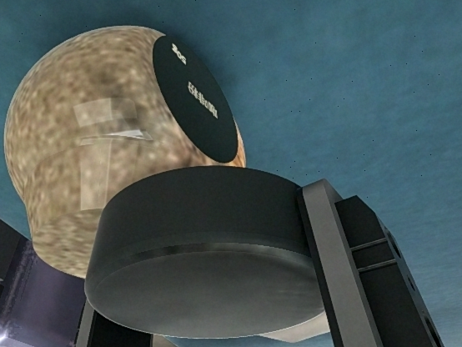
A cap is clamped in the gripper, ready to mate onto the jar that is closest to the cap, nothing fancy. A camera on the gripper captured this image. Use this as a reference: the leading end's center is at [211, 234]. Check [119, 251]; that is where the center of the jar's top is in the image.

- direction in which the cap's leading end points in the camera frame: [-0.01, -0.68, 0.73]
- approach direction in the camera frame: [-0.04, -0.70, 0.72]
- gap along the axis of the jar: 2.2 mm
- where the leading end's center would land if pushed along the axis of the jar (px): [211, 227]
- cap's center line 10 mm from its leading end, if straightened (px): [213, 268]
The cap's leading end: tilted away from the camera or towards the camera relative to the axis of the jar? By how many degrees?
1° away
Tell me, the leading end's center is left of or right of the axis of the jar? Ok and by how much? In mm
28.4 mm right
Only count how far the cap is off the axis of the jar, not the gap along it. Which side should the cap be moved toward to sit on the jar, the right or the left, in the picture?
left
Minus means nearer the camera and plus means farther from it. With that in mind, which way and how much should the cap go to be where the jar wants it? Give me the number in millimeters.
+17.2 mm
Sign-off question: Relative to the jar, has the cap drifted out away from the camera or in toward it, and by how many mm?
In toward the camera, 17.2 mm
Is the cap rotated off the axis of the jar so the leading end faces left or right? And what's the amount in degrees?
2° right
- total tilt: 2°
